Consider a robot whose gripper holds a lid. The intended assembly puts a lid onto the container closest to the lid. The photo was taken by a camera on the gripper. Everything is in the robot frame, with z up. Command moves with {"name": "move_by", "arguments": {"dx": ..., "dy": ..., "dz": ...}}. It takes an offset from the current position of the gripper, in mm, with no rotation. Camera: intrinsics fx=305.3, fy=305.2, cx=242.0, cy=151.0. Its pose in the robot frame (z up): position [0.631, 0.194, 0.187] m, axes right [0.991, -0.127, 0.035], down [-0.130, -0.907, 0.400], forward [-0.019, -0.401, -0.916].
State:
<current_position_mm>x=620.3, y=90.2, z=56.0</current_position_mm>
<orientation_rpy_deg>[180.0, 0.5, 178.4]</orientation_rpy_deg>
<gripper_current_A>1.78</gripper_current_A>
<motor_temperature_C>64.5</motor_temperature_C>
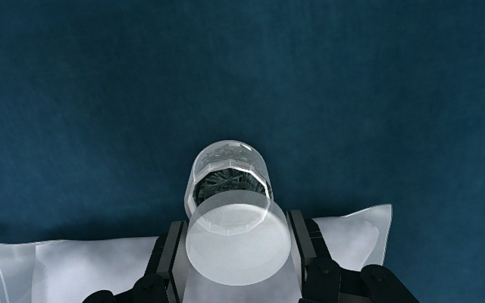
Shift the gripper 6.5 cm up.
{"name": "move_by", "arguments": {"dx": 0.0, "dy": 0.0, "dz": 65.0}}
